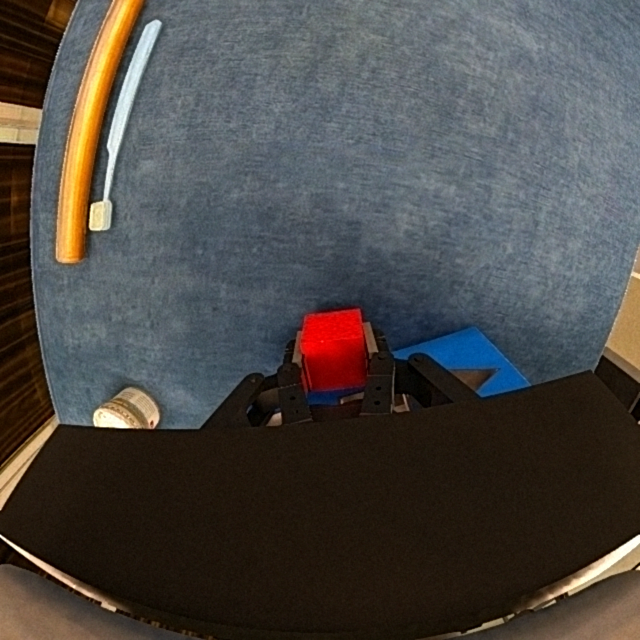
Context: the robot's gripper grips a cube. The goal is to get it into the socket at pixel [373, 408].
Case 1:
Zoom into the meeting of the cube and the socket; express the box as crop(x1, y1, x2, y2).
crop(220, 270, 450, 500)
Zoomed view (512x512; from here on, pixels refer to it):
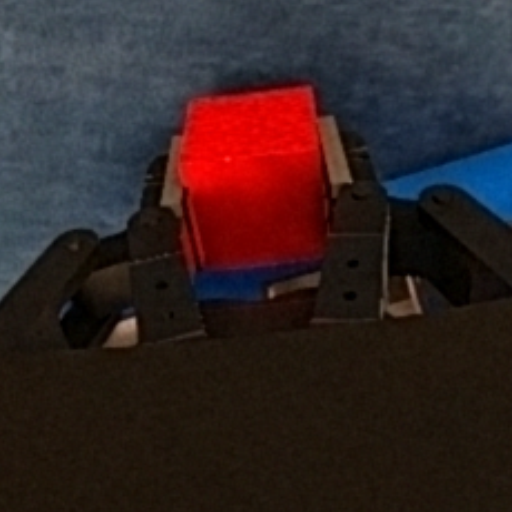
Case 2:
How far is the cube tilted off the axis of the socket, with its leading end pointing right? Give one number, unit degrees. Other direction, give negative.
-9
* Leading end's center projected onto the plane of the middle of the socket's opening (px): [282, 272]
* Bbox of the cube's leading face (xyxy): [202, 186, 330, 271]
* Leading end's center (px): [265, 226]
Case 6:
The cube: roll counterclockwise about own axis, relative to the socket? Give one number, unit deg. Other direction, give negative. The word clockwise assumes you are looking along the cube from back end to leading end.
-2
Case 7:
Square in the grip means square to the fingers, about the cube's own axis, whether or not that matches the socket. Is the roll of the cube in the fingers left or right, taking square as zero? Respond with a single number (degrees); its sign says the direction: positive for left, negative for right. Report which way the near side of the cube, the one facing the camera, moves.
2
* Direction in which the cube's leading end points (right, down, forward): [0.16, 0.88, 0.45]
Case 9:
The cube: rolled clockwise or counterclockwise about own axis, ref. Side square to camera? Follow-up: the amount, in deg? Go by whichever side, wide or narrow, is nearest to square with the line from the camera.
Clockwise, 5 degrees
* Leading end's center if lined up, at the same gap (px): [325, 259]
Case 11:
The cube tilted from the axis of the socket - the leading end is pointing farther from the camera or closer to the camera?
Farther
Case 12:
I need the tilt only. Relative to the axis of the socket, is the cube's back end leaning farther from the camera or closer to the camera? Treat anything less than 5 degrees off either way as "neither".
Closer
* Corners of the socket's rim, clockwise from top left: [268, 285], [400, 248], [428, 335], [270, 376]
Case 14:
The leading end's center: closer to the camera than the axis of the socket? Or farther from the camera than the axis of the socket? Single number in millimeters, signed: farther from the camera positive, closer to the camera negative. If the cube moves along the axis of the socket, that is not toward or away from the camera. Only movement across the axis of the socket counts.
26.6
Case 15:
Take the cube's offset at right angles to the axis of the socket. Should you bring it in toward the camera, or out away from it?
In toward the camera
